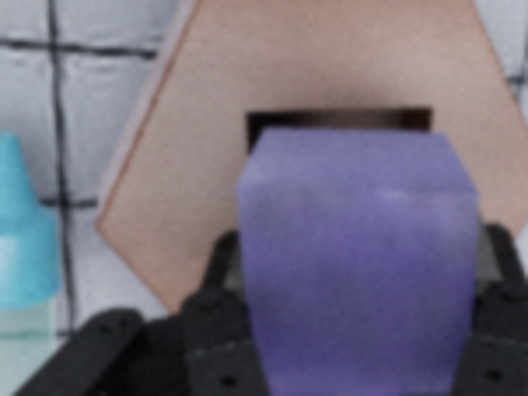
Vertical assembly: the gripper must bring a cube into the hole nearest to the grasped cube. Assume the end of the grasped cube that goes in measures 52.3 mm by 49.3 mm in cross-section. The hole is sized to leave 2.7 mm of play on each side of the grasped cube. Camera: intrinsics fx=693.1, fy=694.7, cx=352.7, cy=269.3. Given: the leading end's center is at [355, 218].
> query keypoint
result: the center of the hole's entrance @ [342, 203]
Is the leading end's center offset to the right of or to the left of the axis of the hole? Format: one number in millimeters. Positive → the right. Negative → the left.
+0.3

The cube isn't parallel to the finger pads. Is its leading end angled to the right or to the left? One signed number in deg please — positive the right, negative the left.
0

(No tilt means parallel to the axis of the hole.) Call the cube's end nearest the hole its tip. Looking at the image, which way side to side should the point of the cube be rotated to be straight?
Left

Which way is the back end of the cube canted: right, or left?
It's canted left.

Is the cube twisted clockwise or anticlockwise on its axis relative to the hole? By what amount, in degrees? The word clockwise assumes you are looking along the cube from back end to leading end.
0°
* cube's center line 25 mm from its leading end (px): [354, 253]
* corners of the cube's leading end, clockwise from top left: [262, 128], [446, 127], [439, 300], [274, 301]
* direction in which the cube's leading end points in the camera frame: [0.02, -0.41, 0.91]
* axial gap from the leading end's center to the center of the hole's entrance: 12.7 mm
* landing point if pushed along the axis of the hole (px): [343, 203]
